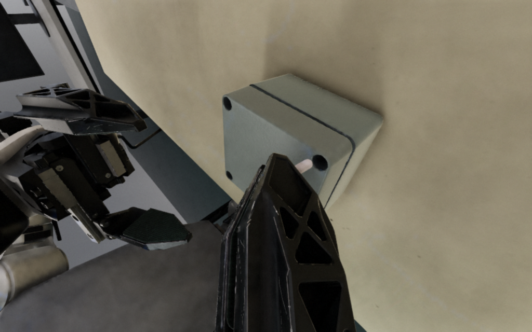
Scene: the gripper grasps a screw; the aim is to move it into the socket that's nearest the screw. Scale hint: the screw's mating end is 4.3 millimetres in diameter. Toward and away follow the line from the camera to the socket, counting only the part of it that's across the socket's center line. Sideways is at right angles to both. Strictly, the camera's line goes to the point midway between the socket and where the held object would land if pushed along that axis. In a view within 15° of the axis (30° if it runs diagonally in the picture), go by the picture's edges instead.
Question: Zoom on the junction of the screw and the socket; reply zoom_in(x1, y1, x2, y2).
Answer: zoom_in(260, 100, 360, 200)
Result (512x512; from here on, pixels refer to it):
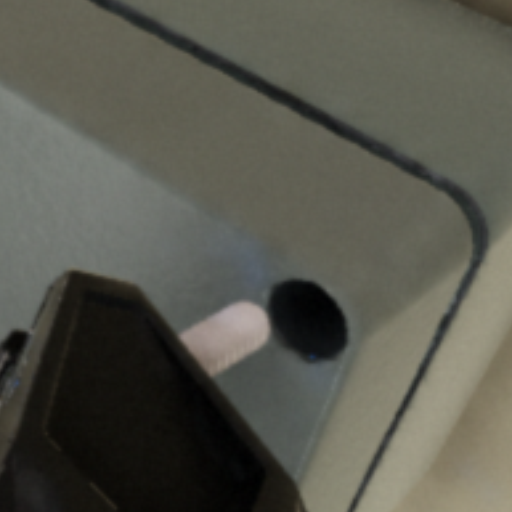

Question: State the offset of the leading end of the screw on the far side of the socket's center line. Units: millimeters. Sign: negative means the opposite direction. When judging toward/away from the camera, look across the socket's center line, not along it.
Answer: -4.5

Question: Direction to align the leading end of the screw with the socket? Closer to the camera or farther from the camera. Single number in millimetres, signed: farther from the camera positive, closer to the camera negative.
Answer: +4.5

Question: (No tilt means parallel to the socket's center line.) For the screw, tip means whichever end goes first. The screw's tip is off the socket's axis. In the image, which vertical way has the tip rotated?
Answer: Down
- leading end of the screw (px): [254, 321]
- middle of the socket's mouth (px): [304, 321]
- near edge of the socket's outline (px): [332, 300]
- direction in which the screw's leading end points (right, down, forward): [0.74, -0.38, 0.55]
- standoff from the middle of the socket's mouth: 9.2 mm
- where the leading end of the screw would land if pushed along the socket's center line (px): [315, 274]
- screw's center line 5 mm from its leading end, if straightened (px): [217, 348]
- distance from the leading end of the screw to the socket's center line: 5.2 mm
